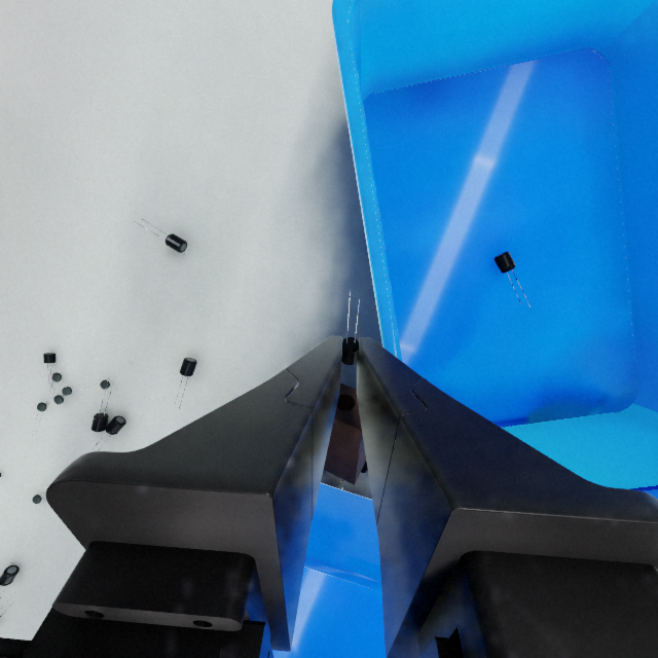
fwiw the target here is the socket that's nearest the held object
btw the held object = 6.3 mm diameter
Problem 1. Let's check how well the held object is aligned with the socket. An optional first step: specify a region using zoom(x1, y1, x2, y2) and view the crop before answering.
zoom(280, 250, 450, 420)
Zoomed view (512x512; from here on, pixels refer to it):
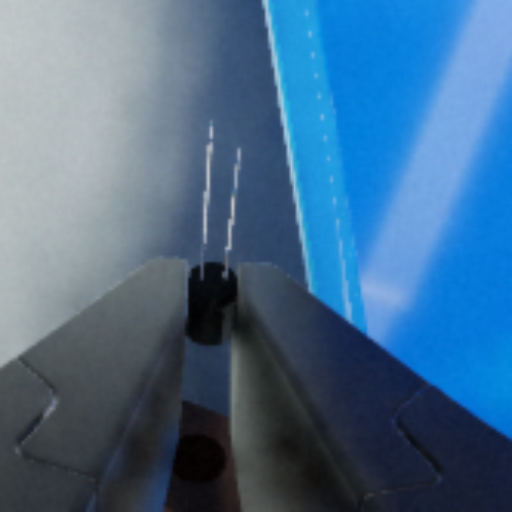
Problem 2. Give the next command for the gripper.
Swing the held object's rear end 6 deg away from the camera, pivoting on its leading end. Shift the held object 0.15 cm toward the camera. Then push it straight in.
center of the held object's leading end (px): [208, 326]
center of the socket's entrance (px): [197, 458]
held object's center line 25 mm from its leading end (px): [224, 161]
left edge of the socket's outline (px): [166, 455]
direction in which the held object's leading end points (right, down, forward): [-0.01, 0.70, 0.72]
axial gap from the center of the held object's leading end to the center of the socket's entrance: 2.18 cm
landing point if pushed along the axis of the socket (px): [200, 448]
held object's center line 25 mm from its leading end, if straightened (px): [221, 143]
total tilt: 6 deg
